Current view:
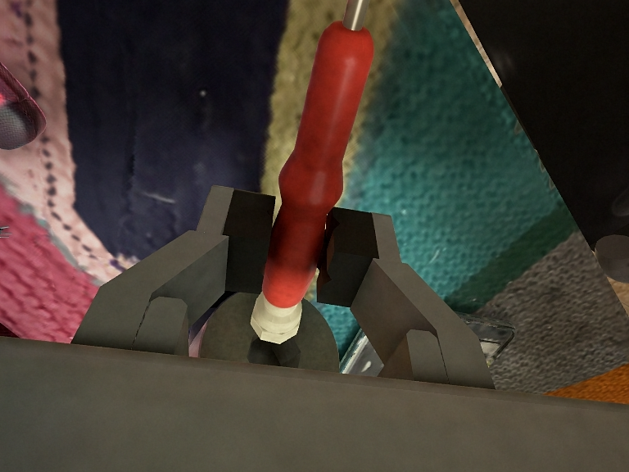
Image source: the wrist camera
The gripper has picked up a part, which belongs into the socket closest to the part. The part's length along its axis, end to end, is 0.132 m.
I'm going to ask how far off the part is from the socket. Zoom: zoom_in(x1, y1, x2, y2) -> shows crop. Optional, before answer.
zoom_in(200, 160, 430, 390)
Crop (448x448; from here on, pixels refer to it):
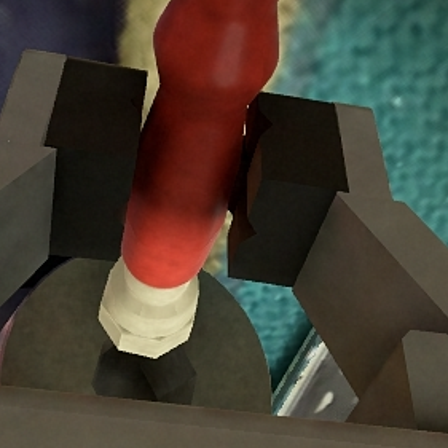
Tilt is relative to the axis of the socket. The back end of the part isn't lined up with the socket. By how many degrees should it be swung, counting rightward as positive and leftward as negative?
+14°
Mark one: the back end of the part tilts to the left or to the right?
left
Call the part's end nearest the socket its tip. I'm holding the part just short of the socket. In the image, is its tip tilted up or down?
Down
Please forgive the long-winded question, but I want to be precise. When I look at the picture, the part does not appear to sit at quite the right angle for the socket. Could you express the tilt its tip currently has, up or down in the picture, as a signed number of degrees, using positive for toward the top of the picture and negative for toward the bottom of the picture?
-9°
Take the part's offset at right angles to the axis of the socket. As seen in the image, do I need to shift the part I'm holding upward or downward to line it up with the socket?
downward
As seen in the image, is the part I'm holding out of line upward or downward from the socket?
upward
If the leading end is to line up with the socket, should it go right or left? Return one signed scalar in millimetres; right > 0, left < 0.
3.4
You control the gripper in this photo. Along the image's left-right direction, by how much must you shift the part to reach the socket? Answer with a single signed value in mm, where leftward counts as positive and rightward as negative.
-3.4 mm
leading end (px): (146, 314)
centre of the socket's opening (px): (146, 379)
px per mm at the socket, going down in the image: 6.0
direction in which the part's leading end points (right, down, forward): [-0.20, 0.64, 0.74]
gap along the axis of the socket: 7.9 mm
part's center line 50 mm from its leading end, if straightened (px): (302, 179)
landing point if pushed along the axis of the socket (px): (130, 329)
